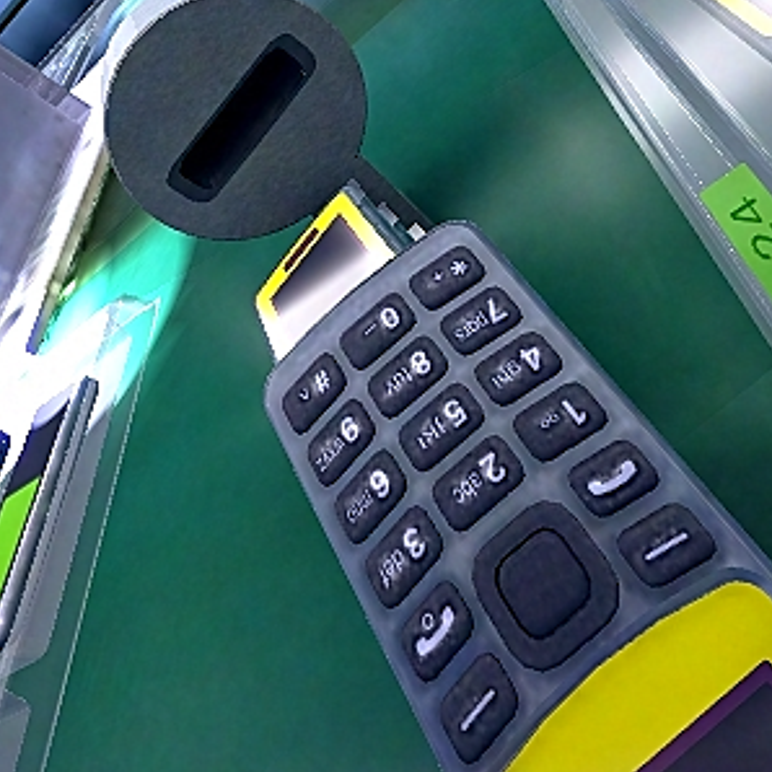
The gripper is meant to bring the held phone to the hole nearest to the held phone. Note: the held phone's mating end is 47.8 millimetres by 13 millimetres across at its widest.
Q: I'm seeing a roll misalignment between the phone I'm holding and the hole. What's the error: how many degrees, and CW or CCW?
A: 9.0° CW
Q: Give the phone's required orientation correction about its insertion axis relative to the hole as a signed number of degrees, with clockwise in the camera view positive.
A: -9.0°
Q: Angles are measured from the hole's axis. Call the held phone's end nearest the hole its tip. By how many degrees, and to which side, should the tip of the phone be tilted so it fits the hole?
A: 11.3° to the right
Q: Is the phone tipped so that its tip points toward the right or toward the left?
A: Its tip points toward the left.
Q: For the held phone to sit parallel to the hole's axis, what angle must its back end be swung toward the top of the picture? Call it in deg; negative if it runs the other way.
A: 20.7
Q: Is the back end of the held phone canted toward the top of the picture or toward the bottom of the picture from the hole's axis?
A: Down
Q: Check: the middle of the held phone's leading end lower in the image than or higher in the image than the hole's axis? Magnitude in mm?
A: 0 mm
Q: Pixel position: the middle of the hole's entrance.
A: (243, 120)
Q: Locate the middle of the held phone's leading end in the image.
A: (362, 296)
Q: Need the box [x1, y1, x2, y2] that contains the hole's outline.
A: [179, 48, 303, 188]
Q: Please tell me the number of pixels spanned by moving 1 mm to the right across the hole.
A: 3.3
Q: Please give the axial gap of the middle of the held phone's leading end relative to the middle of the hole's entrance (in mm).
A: 110 mm
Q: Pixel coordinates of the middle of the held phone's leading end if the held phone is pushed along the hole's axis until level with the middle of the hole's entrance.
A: (244, 119)
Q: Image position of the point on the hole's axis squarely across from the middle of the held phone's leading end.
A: (359, 296)
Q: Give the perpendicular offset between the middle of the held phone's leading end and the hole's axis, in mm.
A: 1 mm
